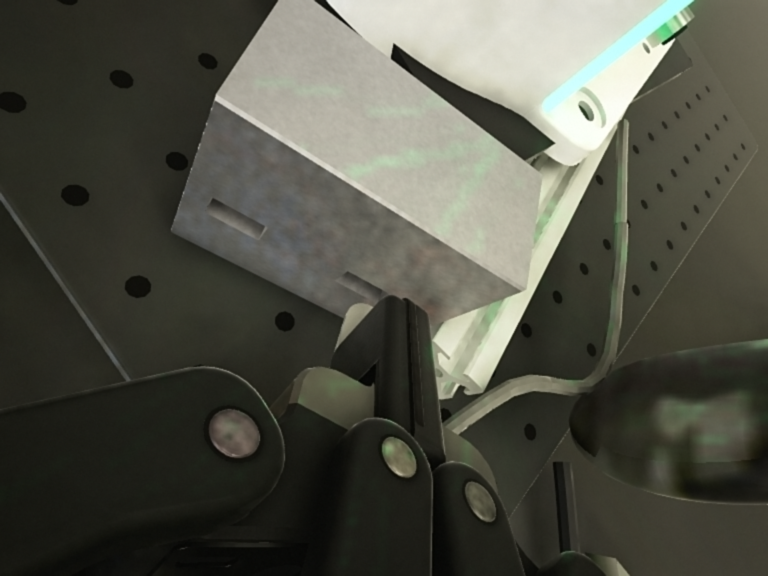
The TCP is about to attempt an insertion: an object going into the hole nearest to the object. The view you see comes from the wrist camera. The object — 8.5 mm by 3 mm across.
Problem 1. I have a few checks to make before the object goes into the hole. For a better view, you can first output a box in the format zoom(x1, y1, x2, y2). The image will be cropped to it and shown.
zoom(310, 240, 440, 370)
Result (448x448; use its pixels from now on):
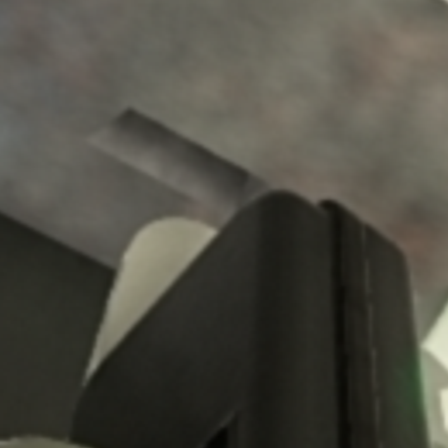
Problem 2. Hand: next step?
Tilt the object's tail end 2.3° left and 9.1° to the far side, pivoting on its leading end. Turn it 14.6° clockwise, as seen from its tail end. Move the object 2.1 mm left. Then slide it straight in.
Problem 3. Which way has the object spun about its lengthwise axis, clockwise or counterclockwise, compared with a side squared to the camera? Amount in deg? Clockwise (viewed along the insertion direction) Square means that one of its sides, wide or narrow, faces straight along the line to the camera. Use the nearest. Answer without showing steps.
clockwise, 8.7°
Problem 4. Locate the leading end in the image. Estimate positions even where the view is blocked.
(194, 233)
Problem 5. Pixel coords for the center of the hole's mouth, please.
(184, 166)
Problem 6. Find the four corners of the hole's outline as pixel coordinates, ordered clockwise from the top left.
(84, 140), (130, 107), (286, 192), (234, 219)
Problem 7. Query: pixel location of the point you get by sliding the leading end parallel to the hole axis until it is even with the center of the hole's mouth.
(213, 176)
